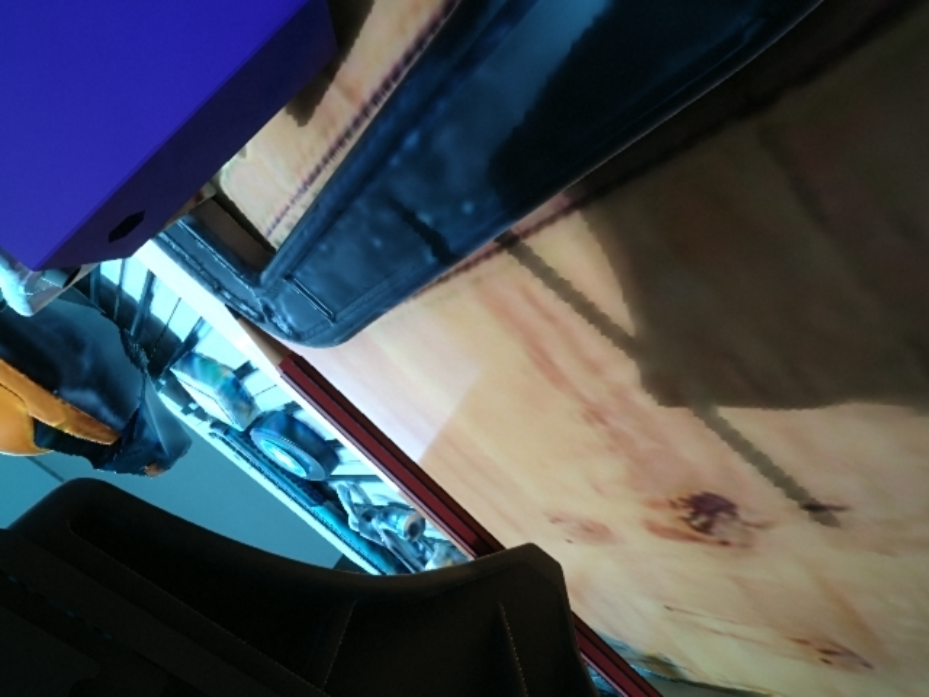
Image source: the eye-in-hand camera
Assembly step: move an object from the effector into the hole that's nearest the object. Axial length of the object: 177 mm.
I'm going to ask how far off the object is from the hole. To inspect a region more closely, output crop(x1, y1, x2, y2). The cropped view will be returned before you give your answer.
crop(110, 170, 360, 420)
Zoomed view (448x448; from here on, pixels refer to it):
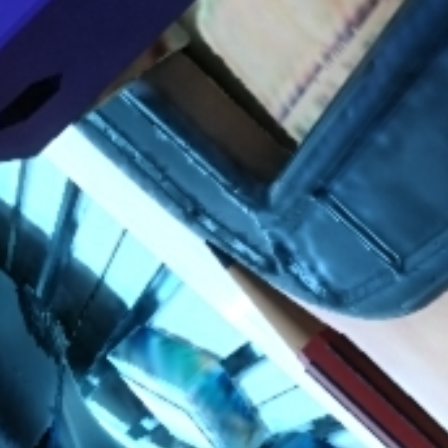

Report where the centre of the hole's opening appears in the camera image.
[29, 102]

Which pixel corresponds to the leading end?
[206, 241]

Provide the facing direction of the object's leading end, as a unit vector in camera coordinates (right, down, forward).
[-0.71, -0.70, -0.08]

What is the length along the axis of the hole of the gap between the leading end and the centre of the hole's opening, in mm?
27.9 mm

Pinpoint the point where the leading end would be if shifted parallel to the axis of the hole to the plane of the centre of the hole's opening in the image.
[36, 87]

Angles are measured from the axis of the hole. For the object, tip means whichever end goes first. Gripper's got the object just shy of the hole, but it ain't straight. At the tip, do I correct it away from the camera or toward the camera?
Toward

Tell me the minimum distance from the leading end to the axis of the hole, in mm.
3.8 mm
